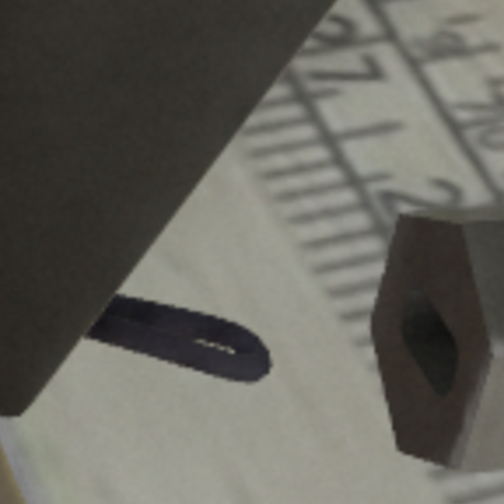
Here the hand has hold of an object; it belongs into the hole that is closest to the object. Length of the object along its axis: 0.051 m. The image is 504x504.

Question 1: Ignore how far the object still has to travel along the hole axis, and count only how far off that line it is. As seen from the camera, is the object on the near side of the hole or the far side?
far

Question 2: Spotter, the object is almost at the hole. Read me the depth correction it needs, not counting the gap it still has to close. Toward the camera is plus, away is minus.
+2.7 mm

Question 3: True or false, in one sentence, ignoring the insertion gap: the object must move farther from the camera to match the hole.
False, it must not move farther from the camera.

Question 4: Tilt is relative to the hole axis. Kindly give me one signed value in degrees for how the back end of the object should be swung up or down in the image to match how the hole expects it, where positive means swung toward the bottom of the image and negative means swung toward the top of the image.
+15°

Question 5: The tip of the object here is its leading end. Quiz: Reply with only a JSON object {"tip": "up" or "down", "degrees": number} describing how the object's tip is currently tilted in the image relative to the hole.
{"tip": "down", "degrees": 15}

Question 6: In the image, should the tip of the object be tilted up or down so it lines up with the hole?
up

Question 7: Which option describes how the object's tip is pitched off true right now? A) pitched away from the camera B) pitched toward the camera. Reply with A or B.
A
